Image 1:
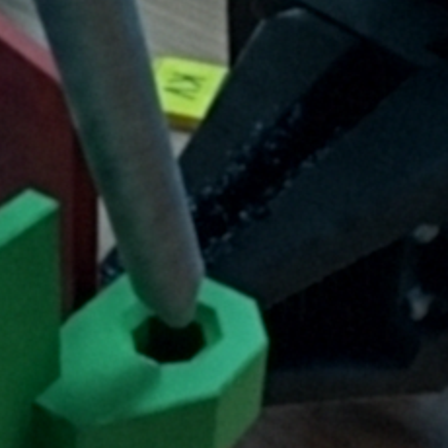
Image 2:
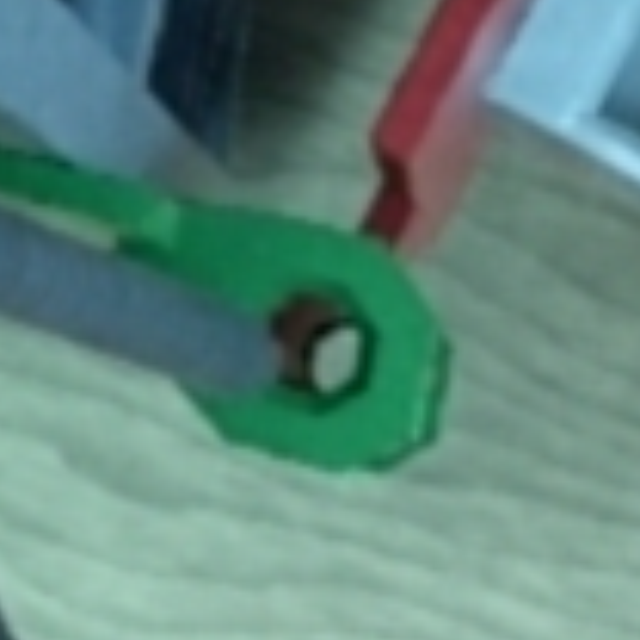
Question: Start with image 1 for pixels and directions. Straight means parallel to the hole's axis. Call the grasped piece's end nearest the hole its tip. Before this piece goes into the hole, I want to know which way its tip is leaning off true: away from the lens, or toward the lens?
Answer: Away from the lens
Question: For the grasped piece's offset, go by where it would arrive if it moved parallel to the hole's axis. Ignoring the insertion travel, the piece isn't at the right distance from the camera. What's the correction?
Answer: Move it farther from the camera.
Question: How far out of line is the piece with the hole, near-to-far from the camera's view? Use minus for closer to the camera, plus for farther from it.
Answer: -3.0 mm
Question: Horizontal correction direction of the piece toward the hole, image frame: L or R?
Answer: L
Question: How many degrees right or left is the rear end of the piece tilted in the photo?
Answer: 12° left.
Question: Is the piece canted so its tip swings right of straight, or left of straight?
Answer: Right
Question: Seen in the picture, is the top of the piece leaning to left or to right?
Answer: left
